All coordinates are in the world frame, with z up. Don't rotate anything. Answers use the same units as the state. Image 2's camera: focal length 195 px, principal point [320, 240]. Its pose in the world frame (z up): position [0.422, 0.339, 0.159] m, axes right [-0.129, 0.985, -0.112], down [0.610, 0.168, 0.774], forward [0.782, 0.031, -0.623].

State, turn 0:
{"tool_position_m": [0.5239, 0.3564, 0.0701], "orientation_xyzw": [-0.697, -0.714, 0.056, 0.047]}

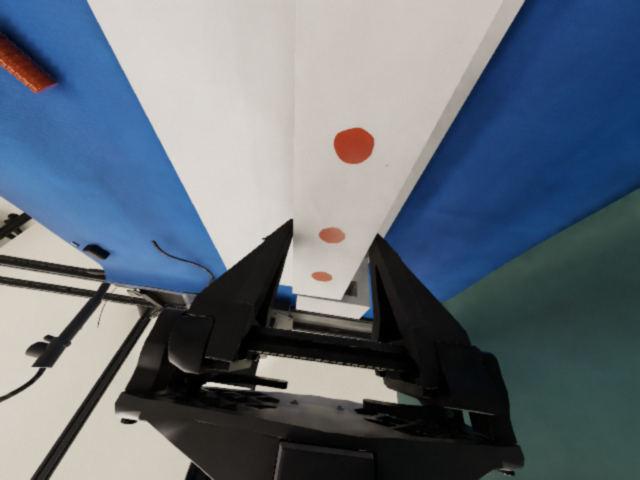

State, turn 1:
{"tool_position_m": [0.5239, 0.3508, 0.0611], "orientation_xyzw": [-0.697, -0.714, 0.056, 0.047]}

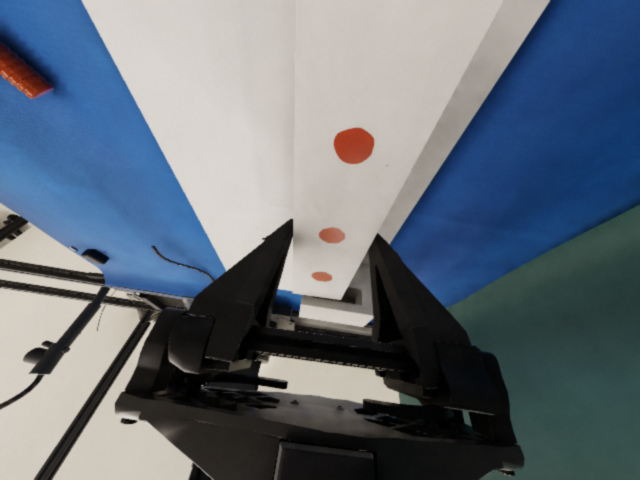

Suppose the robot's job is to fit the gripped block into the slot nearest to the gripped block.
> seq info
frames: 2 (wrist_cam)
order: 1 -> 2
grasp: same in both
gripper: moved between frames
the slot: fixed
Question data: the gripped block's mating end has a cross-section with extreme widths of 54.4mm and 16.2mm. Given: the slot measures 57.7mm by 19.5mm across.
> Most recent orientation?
[-0.697, -0.714, 0.056, 0.047]

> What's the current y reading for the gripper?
0.3508 m
